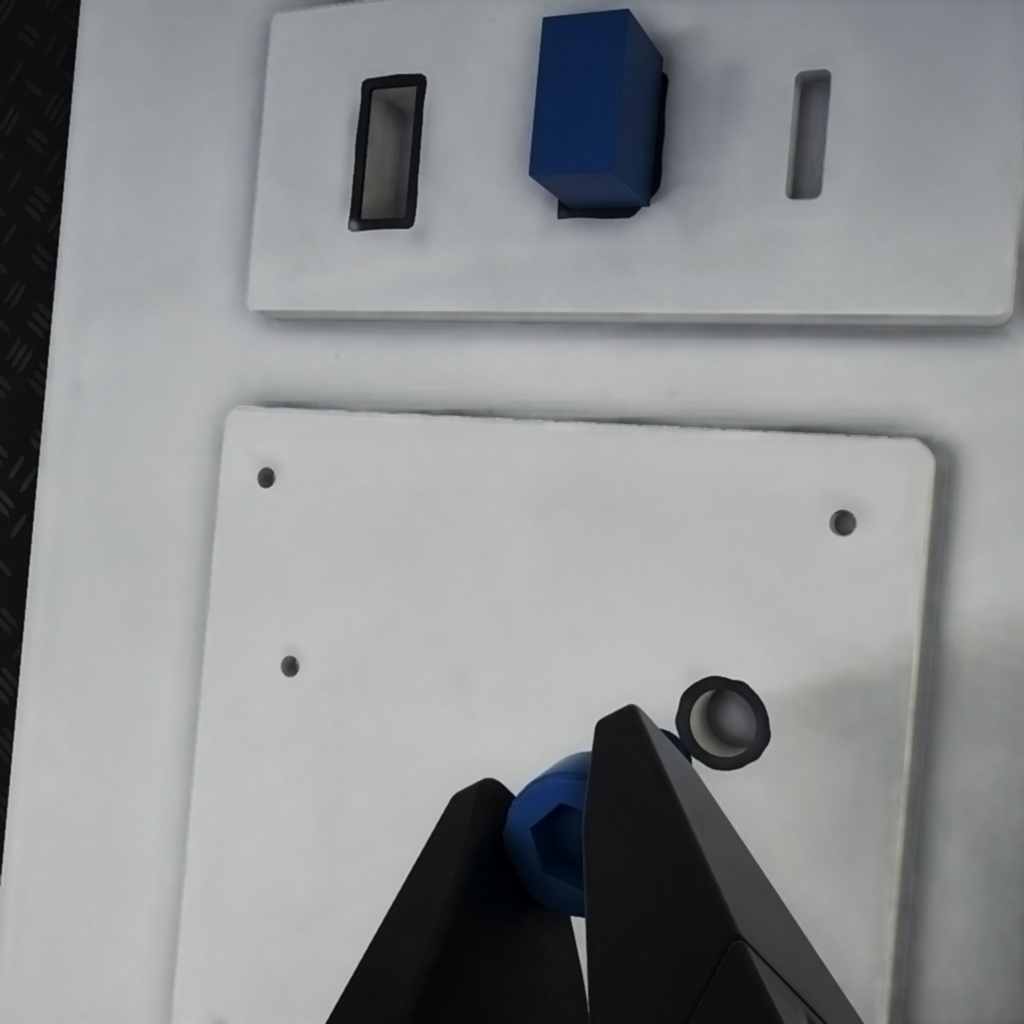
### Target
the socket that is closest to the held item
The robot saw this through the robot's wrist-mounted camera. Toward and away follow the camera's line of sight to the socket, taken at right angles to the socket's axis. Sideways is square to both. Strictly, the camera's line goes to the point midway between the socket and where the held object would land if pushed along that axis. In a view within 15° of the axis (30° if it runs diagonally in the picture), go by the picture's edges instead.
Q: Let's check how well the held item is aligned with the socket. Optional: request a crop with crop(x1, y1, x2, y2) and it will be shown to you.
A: crop(610, 660, 820, 870)
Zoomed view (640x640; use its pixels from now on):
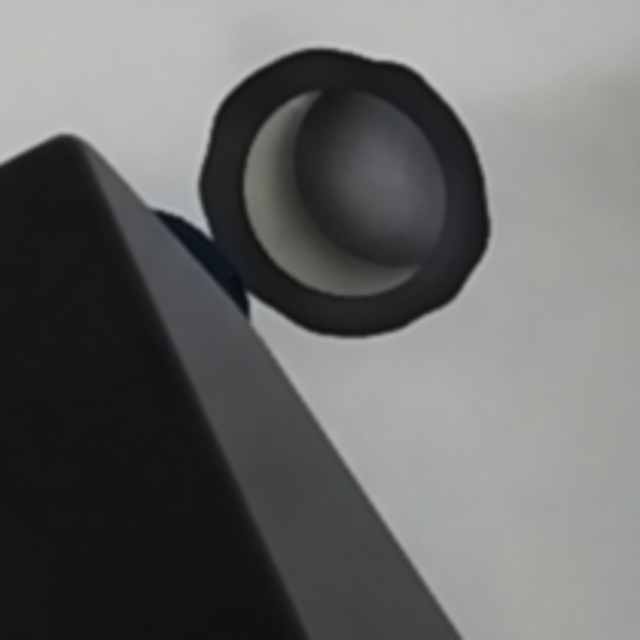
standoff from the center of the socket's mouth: 32 mm

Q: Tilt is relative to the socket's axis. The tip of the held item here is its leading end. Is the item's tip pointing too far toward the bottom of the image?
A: No

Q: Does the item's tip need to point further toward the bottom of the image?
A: Yes
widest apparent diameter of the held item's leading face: 235 px
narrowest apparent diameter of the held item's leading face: 212 px
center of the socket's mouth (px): (341, 193)
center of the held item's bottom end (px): (140, 315)
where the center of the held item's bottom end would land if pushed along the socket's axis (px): (350, 201)
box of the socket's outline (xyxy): [239, 89, 445, 298]
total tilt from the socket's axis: 6 degrees
